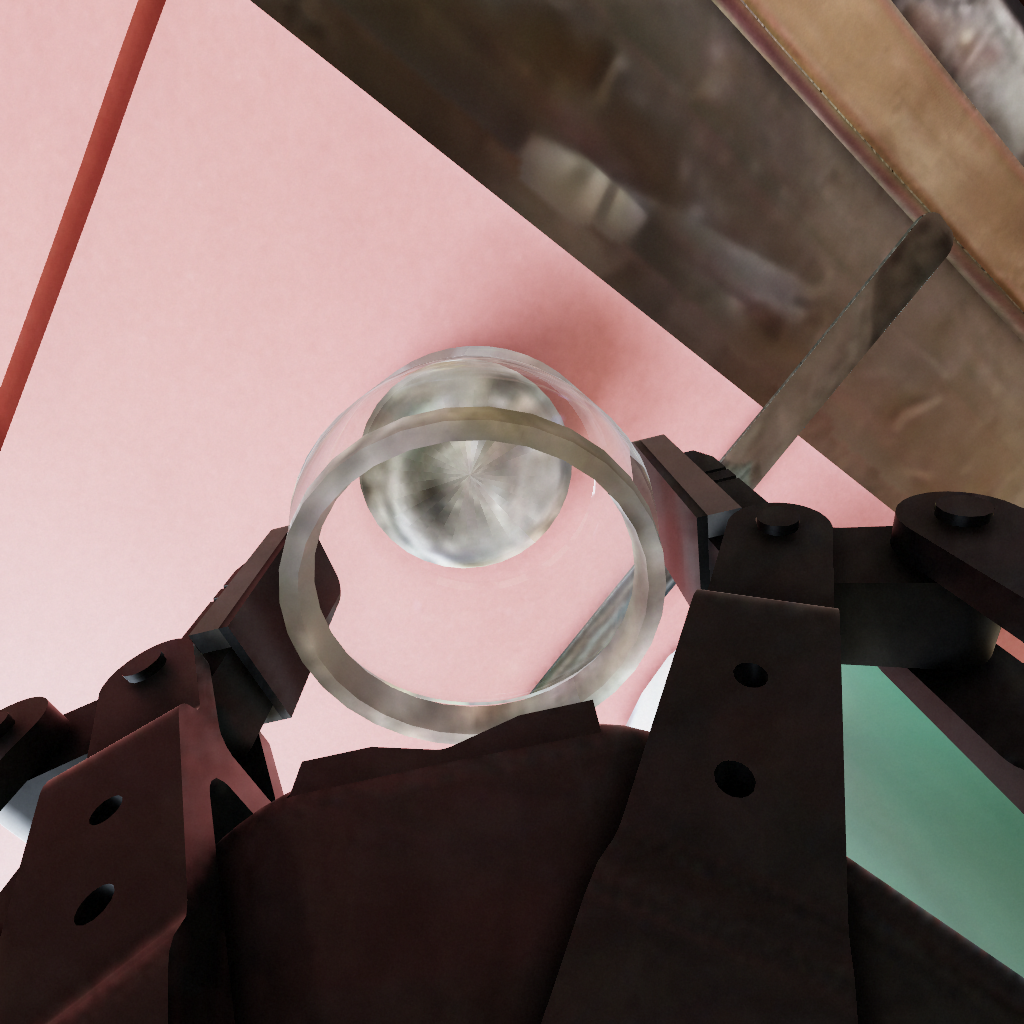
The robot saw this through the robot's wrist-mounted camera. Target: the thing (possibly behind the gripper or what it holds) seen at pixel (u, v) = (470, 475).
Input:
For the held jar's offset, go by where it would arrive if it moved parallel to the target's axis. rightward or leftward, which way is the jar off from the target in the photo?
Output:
rightward

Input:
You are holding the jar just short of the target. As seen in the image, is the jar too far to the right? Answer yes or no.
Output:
Yes

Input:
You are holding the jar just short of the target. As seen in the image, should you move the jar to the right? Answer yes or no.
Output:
No

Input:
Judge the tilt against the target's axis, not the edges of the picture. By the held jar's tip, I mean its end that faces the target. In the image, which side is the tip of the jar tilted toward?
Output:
Right

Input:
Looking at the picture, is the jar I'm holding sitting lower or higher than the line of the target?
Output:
higher

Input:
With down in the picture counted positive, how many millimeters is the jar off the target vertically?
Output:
-0.9 mm

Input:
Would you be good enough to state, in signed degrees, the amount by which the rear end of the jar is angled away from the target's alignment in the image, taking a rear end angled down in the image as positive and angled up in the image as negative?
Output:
+6°

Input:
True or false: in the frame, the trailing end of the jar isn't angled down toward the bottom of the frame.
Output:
False

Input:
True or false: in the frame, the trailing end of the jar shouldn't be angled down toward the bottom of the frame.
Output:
True
